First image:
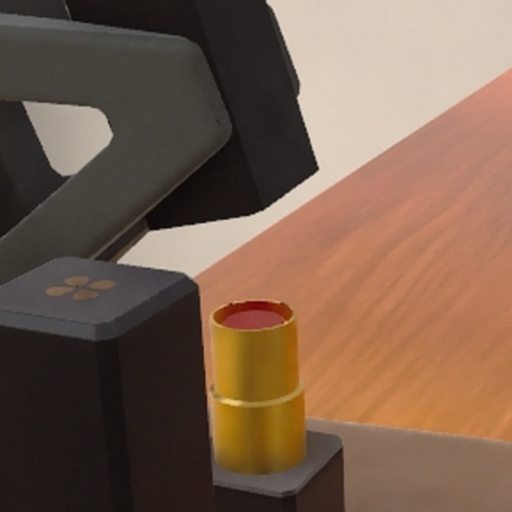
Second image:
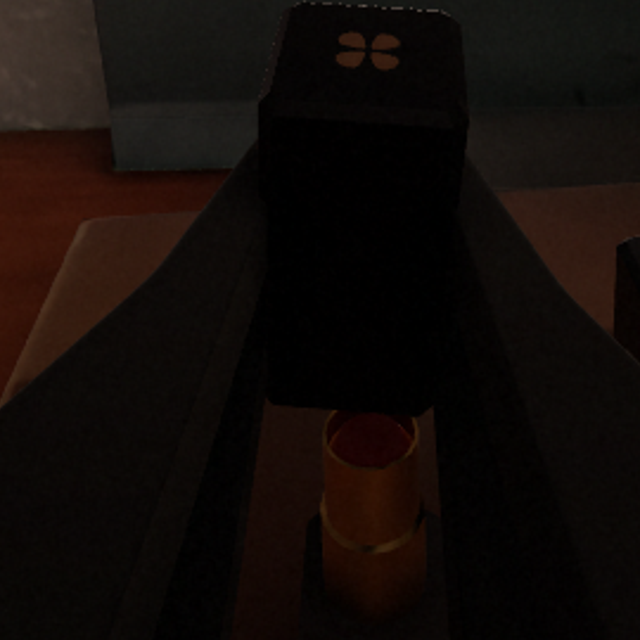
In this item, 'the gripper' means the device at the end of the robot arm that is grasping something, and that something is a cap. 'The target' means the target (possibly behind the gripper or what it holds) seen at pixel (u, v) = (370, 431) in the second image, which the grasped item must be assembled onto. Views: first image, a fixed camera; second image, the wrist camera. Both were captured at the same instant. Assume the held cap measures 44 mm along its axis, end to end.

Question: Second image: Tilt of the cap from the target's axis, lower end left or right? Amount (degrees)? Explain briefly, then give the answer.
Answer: Lower end at (351, 334)
30 mm back along its center line: (362, 153)
If it were straight, that would be at (344, 116)
The difference has a component of 16.8 px right
At about 8.52 px/mm, that's 16.8 / 8.52 = 2.0 mm
Its top leans asin(2.0 / 30) = 4° that way, so its lower end points left
Final answer: left, 4 degrees
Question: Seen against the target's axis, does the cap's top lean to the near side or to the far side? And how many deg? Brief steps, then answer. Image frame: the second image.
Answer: If it were straight, the cap would be seen about 53° from end-on
It's seen about 38° from end-on
Its top leans 53 - 38 = 15° to the near side, so its lower end points to the far side
Final answer: near side, 15 degrees
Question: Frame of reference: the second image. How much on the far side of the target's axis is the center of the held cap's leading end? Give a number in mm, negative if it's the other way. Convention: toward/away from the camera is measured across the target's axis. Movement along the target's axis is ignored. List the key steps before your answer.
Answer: The second image: lower end at (351, 334), target at (370, 431)
The first image: lower end at (234, 199), target at (253, 314)
Let g be the gap along the axis, d the offset away from the second image's camera, and s the offset to the right in the second image
s ≈ -2.1 mm
In the second image it looks 10.8 mm out along the axis: 0.74 g + 0.67 d + 0.01 s = 10.8
In the first image it looks 17.3 mm out along the axis: 0.93 g - 0.16 d - 0.32 s = 17.3
Solving: g = 17.4 mm, d = -3.0 mm
Final answer: -3.0
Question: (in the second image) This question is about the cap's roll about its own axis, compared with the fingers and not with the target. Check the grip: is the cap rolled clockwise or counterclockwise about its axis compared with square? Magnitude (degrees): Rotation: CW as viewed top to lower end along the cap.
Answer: clockwise, 2 degrees
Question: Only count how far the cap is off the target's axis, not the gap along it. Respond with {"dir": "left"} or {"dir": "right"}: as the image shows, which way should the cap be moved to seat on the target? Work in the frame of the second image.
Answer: {"dir": "right"}
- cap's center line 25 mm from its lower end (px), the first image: (178, 34)
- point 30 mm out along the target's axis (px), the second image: (364, 231)
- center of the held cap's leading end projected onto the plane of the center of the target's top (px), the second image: (355, 450)
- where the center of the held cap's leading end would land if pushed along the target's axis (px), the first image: (240, 307)
